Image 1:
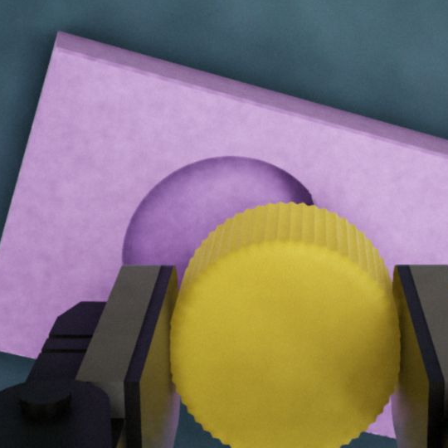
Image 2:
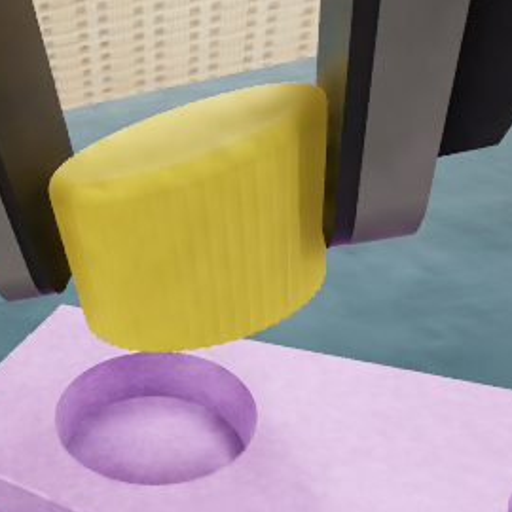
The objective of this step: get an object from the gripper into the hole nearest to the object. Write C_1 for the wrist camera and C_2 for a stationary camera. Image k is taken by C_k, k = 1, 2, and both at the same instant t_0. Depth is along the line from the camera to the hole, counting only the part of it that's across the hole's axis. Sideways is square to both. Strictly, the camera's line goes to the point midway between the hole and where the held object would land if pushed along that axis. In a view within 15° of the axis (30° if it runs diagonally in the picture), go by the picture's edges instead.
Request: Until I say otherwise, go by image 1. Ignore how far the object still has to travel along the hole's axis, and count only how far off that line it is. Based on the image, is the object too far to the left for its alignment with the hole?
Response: No
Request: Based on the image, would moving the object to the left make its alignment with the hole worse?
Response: No
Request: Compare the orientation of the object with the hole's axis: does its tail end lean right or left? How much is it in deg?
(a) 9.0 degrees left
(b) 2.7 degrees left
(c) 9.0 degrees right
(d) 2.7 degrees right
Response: a
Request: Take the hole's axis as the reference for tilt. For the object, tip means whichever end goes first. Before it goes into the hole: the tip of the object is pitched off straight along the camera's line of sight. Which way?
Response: Away from the lens
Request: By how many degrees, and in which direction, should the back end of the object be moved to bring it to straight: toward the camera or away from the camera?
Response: 5.5°, away from the camera
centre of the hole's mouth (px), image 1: (227, 257)
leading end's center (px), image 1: (287, 304)
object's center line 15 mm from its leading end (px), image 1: (284, 344)
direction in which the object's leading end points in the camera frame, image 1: [0.03, -0.21, 0.98]
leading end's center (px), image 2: (195, 289)
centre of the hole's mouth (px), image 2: (151, 408)
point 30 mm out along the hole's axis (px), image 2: (149, 227)
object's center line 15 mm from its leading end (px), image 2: (177, 168)
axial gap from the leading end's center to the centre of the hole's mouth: 21.4 mm
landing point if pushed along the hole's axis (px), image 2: (187, 410)
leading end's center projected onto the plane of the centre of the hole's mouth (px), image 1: (264, 254)
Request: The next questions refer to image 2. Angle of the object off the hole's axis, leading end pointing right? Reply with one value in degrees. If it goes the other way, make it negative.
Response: 10.1
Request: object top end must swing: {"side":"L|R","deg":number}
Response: {"side":"R","deg":10.1}
